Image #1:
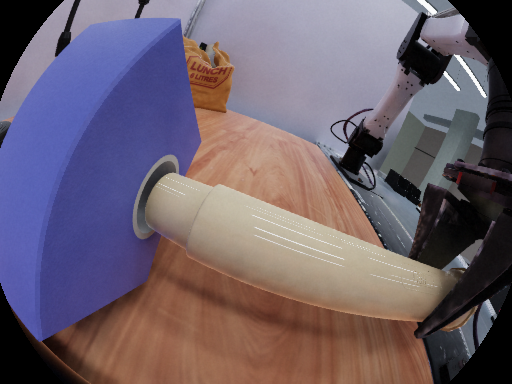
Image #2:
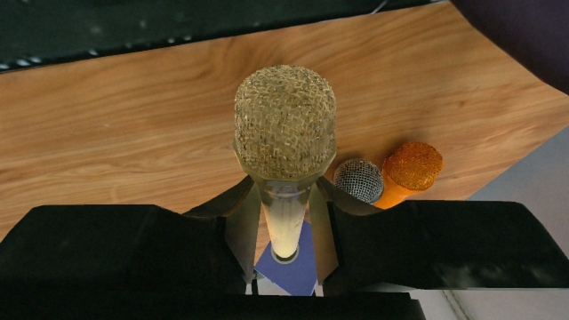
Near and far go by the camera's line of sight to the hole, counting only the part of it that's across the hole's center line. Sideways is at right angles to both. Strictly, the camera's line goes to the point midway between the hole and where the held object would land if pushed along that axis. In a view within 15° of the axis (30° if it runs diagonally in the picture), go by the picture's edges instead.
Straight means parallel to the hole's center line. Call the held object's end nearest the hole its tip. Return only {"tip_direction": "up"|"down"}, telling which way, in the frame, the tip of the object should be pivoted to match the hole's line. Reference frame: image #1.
{"tip_direction": "down"}
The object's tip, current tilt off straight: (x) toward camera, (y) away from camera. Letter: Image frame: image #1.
y
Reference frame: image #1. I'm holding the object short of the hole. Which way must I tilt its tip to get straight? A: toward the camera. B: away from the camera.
A
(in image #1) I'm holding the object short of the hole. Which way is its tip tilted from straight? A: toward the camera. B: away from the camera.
B
